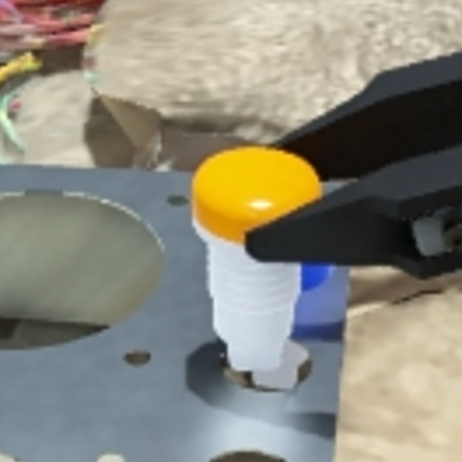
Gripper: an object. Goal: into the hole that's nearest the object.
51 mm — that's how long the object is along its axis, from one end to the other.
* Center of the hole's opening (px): [266, 361]
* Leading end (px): [252, 354]
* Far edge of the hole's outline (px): [267, 333]
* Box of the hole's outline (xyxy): [221, 333, 312, 391]
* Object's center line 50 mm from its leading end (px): [257, 172]
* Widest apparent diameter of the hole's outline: 92 px
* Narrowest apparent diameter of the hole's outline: 58 px
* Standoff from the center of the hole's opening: 0.29 cm
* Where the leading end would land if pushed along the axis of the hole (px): [251, 363]
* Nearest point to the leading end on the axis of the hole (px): [267, 352]
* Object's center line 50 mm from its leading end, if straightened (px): [256, 170]
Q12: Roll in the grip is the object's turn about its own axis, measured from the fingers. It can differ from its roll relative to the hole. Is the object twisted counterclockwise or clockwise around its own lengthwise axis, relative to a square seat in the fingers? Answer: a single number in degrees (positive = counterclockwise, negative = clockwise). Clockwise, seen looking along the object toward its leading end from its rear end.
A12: 7.8
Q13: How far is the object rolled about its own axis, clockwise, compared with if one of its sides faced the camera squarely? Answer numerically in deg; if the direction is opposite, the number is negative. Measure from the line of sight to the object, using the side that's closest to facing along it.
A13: -7.3
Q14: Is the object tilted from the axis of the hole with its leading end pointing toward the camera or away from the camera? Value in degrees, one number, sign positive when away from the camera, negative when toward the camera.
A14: 1.1
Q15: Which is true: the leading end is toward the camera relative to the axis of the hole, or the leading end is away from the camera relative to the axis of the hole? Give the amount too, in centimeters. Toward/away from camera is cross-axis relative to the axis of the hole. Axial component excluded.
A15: Toward, 0.10 cm
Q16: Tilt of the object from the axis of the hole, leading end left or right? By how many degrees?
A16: Left, 0.1°
